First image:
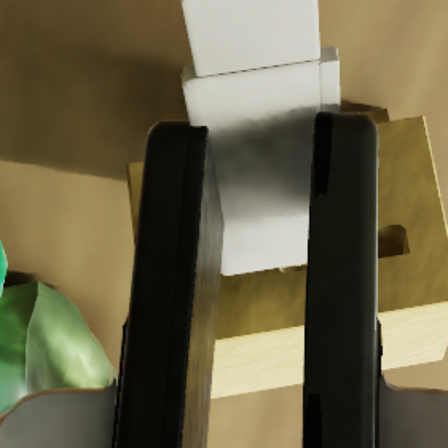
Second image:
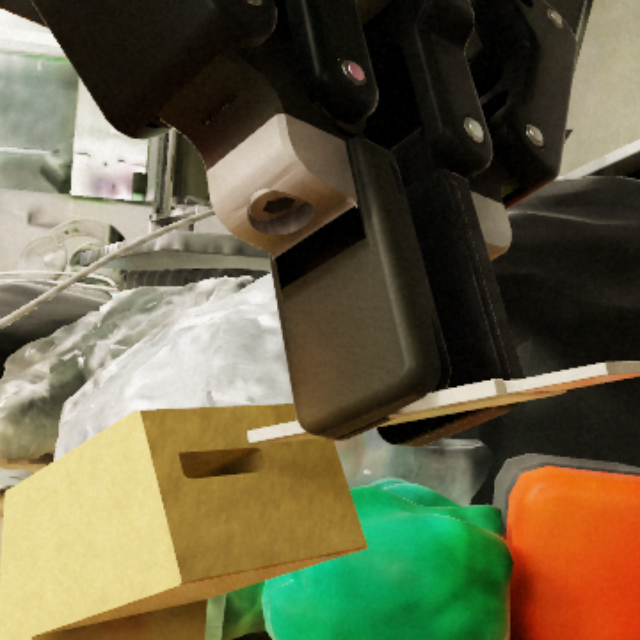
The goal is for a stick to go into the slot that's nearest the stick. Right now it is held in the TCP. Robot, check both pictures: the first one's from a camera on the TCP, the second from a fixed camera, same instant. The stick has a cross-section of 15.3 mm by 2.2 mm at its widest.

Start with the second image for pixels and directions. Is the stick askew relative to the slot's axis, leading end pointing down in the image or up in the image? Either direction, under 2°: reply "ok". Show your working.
Leading end at (283, 435)
50 mm back along its center line: (583, 376)
If it were straight, that would be at (567, 297)
The difference has a component of 78.0 px down in the image
At about 8.88 px/mm, that's 78.0 / 8.88 = 8.8 mm
Its rear end leans asin(8.8 / 50) = 10° that way, so its leading end points up in the image
Answer: up
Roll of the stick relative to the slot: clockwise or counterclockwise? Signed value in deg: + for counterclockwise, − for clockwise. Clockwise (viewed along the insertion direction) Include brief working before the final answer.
Across its leading end, its midline runs from (282, 428) to (284, 441)
Matched to the slot, that would run from (282, 428) to (284, 441)
So it's rolled about 0°
Answer: 0
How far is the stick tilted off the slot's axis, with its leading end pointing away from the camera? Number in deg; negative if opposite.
5
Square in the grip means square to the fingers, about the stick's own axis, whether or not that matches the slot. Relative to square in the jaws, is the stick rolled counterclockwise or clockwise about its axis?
counterclockwise
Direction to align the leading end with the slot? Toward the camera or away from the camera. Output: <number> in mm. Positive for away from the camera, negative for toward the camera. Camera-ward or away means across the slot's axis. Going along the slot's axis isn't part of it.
-8.4
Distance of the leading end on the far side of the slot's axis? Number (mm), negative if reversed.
8.4
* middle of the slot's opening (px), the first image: (342, 248)
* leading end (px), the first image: (280, 261)
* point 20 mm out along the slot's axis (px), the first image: (339, 204)
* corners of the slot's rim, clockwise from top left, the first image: (275, 244), (404, 222), (410, 253), (279, 275)
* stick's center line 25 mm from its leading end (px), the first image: (269, 162)
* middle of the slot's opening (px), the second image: (224, 462)
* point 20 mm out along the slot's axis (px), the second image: (312, 419)
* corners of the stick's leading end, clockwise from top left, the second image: (245, 431), (316, 425), (318, 438), (248, 445)
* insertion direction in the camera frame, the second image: [-0.56, 0.42, 0.72]
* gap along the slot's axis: 6.1 mm
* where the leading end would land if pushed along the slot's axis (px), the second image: (258, 447)
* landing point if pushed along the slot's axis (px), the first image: (283, 273)
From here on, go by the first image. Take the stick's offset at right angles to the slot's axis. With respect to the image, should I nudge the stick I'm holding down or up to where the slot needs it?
up
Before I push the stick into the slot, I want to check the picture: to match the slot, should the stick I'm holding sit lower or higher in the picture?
higher
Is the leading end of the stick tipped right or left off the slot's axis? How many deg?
1° left
